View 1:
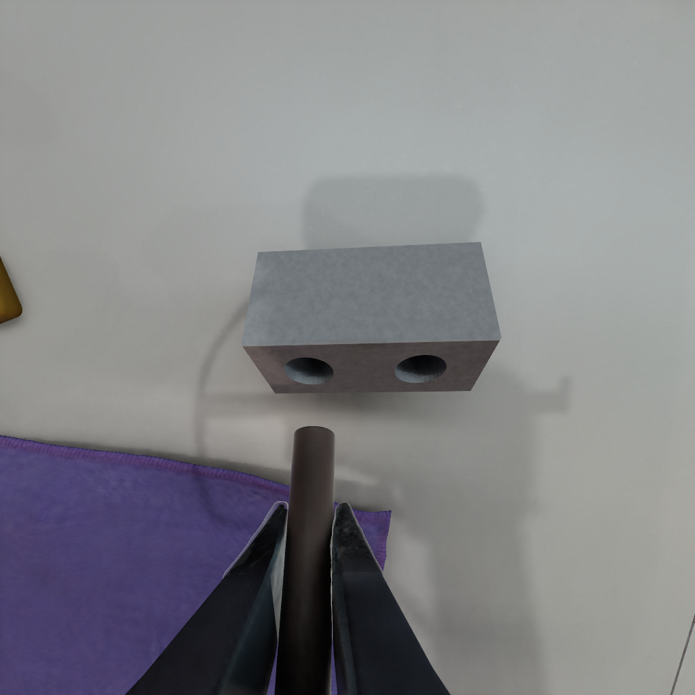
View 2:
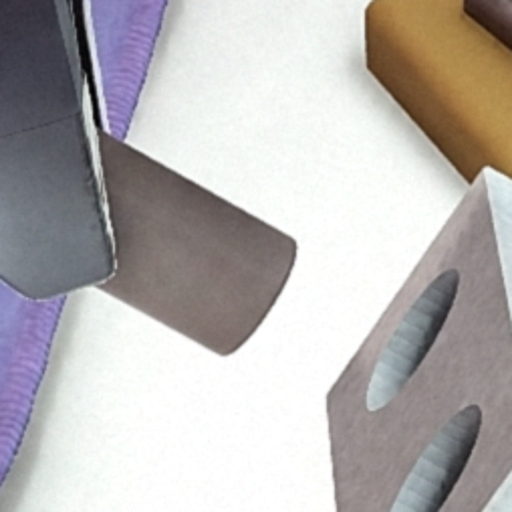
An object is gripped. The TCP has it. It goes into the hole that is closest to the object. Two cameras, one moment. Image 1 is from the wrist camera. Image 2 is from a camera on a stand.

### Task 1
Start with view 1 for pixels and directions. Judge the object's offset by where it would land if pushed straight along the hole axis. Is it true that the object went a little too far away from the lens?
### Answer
Yes
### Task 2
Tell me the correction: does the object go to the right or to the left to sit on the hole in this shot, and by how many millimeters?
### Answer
To the left, 2.9 millimeters
